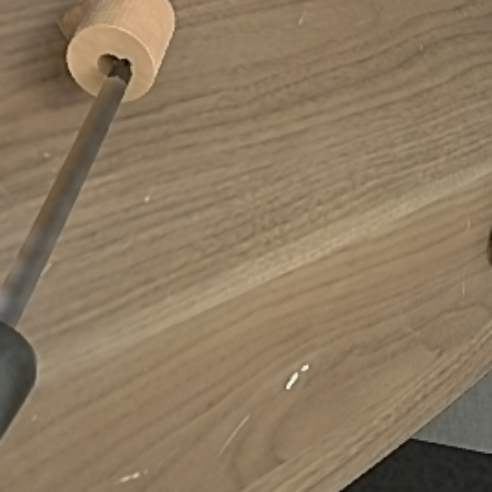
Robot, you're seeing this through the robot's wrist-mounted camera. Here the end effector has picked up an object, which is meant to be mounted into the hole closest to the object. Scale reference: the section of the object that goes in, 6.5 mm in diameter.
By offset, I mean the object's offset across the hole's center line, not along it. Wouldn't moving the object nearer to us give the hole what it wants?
No
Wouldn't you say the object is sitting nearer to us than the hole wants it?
Yes
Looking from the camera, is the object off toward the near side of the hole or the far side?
Near side
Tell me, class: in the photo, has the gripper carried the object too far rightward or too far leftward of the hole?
It has carried it too far rightward.
